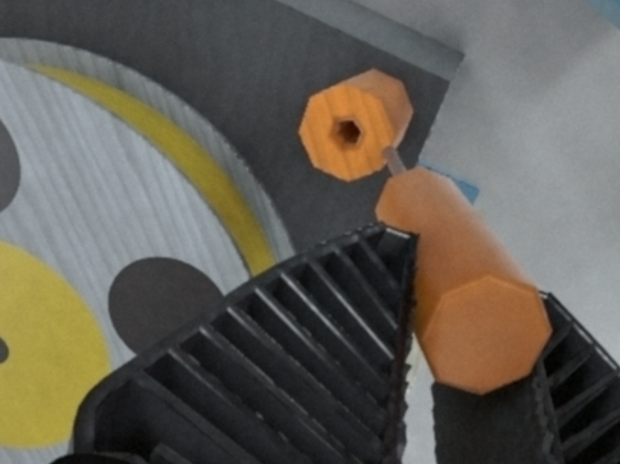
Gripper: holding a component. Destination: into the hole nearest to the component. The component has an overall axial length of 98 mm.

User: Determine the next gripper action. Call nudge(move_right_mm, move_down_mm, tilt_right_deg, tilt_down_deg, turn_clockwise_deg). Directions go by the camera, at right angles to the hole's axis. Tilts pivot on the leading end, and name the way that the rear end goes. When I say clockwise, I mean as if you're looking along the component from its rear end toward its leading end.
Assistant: nudge(-10.6, -3.8, -14, -1, 0)
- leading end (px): [388, 152]
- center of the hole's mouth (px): [346, 133]
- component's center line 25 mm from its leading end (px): [401, 176]
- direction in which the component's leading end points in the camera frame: [-0.18, -0.40, 0.90]
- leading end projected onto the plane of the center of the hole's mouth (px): [390, 149]
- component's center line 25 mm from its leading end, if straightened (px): [372, 175]
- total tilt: 14°
